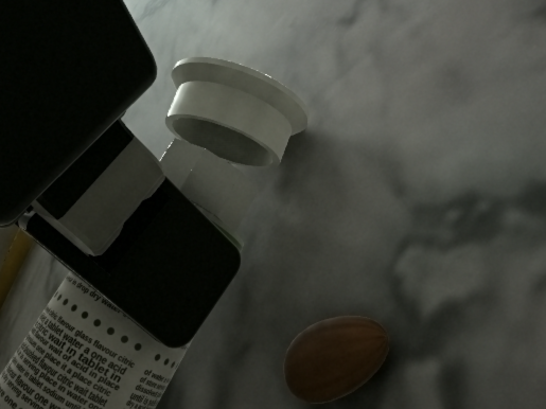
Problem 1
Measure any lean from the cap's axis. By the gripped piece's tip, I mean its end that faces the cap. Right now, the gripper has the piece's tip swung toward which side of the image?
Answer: Right
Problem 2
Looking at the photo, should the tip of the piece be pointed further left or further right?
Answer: It should be pointed further left.
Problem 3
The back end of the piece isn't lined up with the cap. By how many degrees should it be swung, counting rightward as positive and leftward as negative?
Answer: +10°
